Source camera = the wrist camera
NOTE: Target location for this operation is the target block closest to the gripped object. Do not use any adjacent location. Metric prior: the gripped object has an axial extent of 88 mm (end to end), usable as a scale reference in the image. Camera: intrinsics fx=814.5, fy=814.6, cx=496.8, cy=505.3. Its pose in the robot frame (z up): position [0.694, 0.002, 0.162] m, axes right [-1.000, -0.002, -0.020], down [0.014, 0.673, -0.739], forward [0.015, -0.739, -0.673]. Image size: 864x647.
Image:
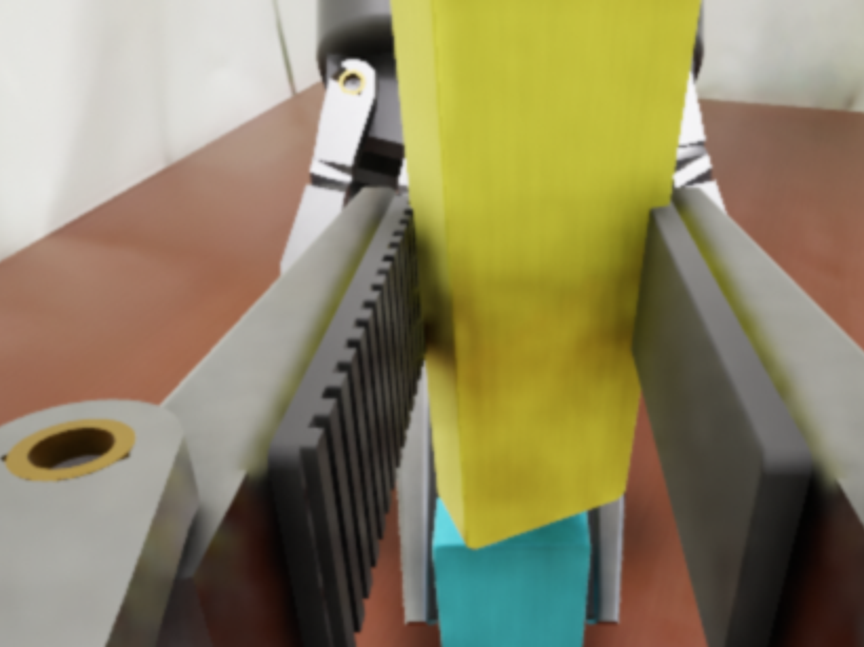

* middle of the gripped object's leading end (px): (531, 498)
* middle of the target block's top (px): (510, 517)
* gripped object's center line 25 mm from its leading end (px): (534, 381)
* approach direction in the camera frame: [0.02, 0.74, 0.67]
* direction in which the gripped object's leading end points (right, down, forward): [0.01, 0.67, 0.74]
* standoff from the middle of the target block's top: 11.7 mm
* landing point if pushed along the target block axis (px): (530, 547)
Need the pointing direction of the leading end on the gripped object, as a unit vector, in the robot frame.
[0.01, -0.10, -0.99]
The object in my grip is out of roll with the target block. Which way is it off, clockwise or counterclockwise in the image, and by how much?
Counterclockwise, by 24°.
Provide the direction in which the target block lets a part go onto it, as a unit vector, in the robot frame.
[0.00, 0.00, -1.00]
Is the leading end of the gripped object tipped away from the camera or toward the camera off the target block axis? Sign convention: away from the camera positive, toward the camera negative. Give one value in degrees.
6
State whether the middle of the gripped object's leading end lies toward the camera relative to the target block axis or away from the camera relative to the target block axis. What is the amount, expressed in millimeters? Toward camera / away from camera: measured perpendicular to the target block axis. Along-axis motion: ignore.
7.9 mm toward
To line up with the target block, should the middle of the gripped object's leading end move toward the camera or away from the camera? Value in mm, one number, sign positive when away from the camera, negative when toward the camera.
7.9
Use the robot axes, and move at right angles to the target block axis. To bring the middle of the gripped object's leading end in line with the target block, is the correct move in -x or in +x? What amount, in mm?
3.5 mm +x
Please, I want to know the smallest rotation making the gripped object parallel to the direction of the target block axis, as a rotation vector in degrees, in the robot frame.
[6, 0, 0]
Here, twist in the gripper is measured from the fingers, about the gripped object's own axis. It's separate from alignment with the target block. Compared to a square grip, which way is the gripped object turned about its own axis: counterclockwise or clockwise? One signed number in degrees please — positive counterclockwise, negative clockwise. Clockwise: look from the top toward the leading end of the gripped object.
25
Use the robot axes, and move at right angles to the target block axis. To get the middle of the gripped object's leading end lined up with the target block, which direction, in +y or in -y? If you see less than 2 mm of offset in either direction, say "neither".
-y
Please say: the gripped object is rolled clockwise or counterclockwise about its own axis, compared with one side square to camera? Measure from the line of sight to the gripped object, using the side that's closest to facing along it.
counterclockwise
